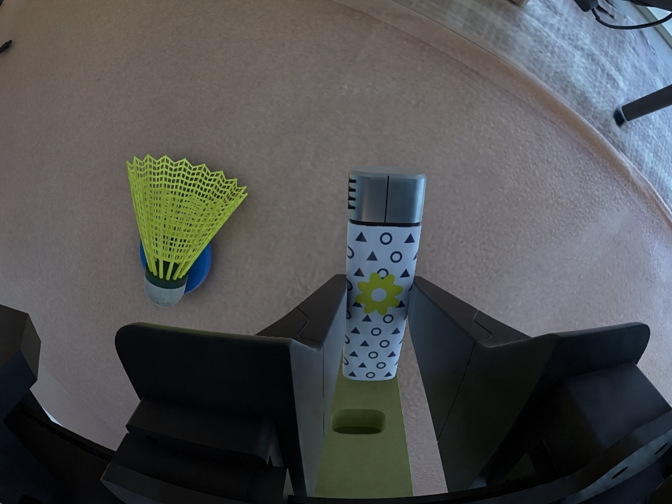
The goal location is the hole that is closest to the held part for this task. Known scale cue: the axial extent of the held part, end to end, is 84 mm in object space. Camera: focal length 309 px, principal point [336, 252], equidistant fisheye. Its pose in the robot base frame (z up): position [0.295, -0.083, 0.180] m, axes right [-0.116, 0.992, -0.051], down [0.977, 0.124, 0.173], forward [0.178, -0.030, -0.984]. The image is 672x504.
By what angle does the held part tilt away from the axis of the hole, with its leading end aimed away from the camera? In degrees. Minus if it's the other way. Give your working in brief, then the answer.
If it were straight, the held part would be seen about 41° from end-on
It's seen about 41° from end-on
Its rear end leans 41 - 41 = 0°
Answer: 0
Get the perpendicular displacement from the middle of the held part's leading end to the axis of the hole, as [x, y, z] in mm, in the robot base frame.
[4.8, -3.0, 14.4]
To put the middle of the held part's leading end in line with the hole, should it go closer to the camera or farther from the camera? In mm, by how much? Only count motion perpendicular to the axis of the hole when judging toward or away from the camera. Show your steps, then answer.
Leading end at [368, 371], hole at [358, 421]
Gap along the axis ≈ 17.5 mm
Pushed straight in, it lands at [366, 394]
Its miss has a component of 27.1 px farther from the camera
Scale that way ≈ 1.77 px/mm
Offset = 27.1 / 1.77 = 15.3 mm
Answer: closer, 15.3 mm
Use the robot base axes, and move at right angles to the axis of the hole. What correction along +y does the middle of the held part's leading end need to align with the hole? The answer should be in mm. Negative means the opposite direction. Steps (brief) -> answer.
Move right ≈ -2.0 mm, along [-0.07, 0.99, 0.09]
Move farther from the camera ≈ -15.3 mm, along [-0.30, 0.07, -0.95]
y: -2.0 × 0.99 + -15.3 × 0.07 = -3.1 mm
Answer: -3.1
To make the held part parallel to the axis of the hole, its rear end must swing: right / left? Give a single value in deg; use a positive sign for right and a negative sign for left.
0
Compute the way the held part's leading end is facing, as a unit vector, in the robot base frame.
[0.95, 0.08, -0.30]
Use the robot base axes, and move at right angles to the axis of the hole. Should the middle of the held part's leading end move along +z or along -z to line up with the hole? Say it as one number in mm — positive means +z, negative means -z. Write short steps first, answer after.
Move right ≈ -2.0 mm, along [-0.07, 0.99, 0.09]
Move farther from the camera ≈ -15.3 mm, along [-0.30, 0.07, -0.95]
z: -2.0 × 0.09 + -15.3 × -0.95 = 14.4 mm
Answer: 14.4
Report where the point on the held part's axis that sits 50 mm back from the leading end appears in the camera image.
[380, 271]
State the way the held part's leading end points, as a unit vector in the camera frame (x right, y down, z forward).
[-0.01, 0.89, 0.46]
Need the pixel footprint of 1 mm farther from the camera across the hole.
1.9
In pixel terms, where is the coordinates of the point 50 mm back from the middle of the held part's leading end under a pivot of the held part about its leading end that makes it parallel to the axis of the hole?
[378, 271]
